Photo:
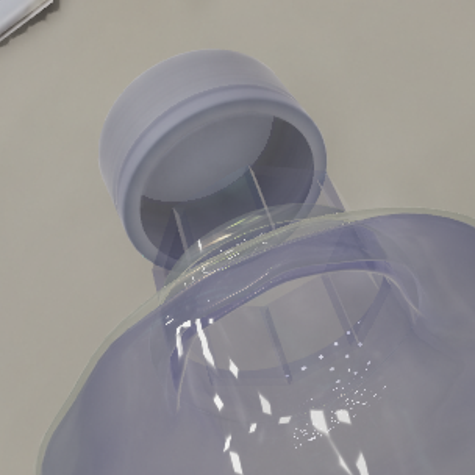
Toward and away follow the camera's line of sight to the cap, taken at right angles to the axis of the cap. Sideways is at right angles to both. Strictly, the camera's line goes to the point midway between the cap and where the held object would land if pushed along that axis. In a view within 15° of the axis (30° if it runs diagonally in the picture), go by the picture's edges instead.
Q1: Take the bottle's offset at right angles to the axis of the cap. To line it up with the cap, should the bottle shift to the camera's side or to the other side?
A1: the other side
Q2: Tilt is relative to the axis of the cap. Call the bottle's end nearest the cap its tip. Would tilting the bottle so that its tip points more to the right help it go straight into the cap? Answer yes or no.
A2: no
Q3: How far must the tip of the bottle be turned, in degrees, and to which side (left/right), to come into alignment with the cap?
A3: 9 degrees, left
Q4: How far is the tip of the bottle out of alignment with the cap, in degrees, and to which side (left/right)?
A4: 9 degrees, right
